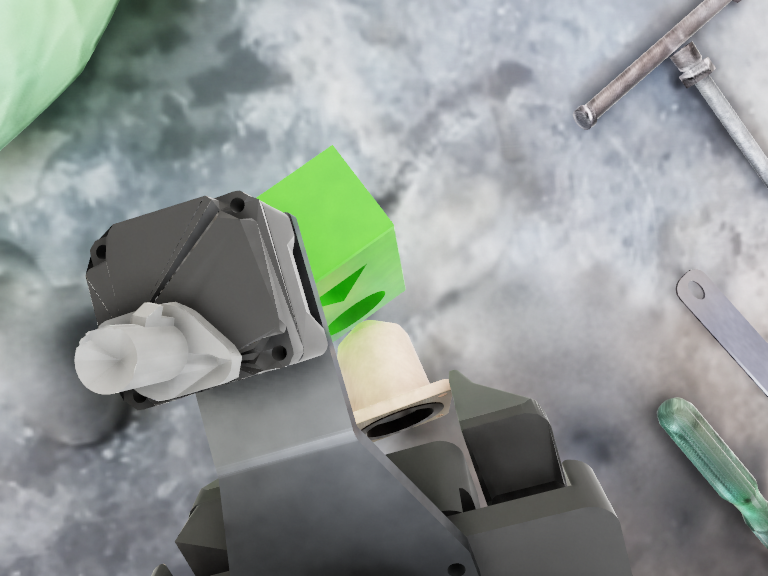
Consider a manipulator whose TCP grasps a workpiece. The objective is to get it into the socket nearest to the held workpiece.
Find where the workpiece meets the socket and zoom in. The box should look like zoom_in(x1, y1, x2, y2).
zoom_in(210, 190, 470, 450)
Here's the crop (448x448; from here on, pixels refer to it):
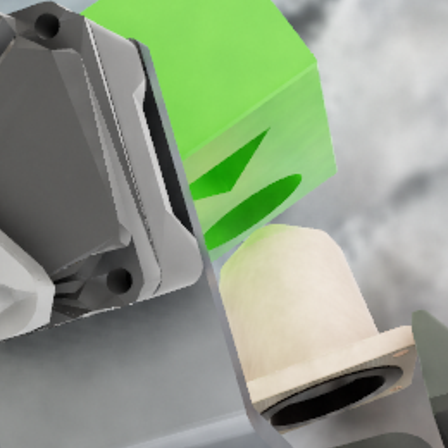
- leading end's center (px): (266, 233)
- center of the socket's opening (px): (249, 213)
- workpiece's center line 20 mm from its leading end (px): (293, 308)
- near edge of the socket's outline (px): (241, 202)
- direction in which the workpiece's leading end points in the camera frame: [-0.33, -0.84, 0.42]
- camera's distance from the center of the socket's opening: 23.1 cm
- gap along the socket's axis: 8 mm
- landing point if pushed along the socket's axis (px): (247, 206)
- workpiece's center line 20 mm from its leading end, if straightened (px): (315, 301)
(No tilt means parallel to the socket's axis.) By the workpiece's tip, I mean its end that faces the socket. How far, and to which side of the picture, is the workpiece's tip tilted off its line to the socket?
14.5° to the right
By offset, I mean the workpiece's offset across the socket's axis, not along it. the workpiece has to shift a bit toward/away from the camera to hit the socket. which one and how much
away, 9 mm
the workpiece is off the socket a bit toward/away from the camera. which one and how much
toward, 9 mm
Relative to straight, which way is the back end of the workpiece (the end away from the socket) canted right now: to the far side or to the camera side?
Camera side
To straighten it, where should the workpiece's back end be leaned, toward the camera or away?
It should be leaned away from the camera.
